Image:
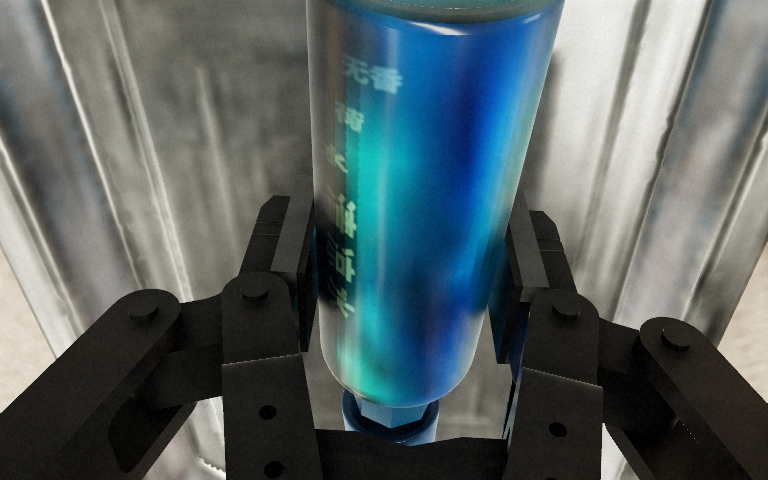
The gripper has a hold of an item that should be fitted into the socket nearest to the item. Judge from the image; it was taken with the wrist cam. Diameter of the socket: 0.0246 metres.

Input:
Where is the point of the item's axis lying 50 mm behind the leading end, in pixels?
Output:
(404, 276)
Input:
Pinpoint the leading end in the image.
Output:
(392, 390)
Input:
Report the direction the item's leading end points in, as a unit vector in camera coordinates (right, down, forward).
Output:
[-0.05, 0.70, 0.72]
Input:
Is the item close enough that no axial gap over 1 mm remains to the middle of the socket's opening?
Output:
no
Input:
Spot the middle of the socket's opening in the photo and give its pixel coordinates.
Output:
(390, 399)
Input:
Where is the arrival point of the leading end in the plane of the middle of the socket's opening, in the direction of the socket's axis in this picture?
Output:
(392, 404)
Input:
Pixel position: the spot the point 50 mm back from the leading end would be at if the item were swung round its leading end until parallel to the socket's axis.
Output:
(392, 257)
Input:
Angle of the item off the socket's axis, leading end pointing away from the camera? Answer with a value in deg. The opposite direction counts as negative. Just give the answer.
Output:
+7
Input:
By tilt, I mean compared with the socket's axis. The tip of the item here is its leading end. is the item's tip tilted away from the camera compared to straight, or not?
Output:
yes
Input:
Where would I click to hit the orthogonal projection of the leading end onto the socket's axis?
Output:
(390, 386)
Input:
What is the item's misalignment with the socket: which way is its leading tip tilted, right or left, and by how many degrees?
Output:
Left, 3 degrees
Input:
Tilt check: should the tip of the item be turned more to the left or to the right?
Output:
right
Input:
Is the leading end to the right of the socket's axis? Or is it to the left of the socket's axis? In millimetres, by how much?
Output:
right, 0.5 mm
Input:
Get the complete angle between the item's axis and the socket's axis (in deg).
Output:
8°
